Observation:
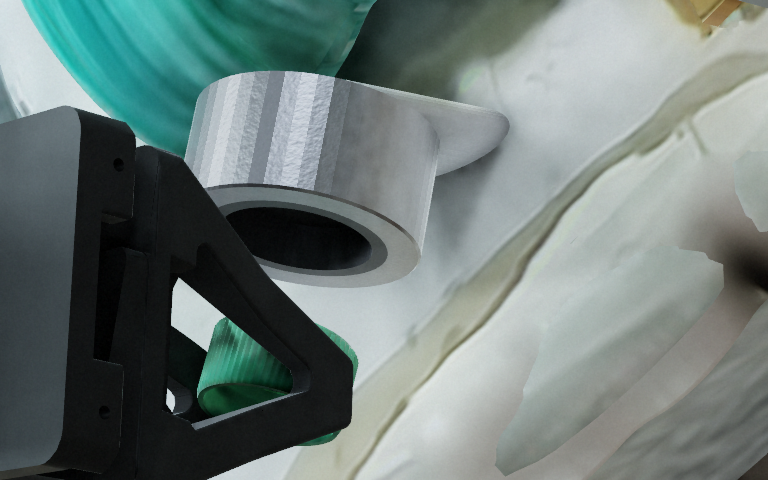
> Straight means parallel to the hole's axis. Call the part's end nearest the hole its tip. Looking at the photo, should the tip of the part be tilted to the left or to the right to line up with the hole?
To the left.

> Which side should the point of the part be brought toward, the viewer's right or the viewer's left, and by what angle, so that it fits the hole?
The viewer's left, 4°

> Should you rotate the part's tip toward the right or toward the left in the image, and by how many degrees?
Toward the left, 4°

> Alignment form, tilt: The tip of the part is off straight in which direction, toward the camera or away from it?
The tip is off straight by 3° away from the camera.

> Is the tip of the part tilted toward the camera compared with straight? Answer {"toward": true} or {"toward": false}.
{"toward": false}

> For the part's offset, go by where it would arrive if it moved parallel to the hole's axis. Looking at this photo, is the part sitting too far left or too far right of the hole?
It's sitting too far right.

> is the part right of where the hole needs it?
yes

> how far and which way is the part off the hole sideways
2.3 mm right

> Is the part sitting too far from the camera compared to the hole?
Yes

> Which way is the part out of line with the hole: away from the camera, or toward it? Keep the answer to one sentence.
It is out of line away from the camera.

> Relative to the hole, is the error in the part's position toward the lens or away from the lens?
Away from the lens
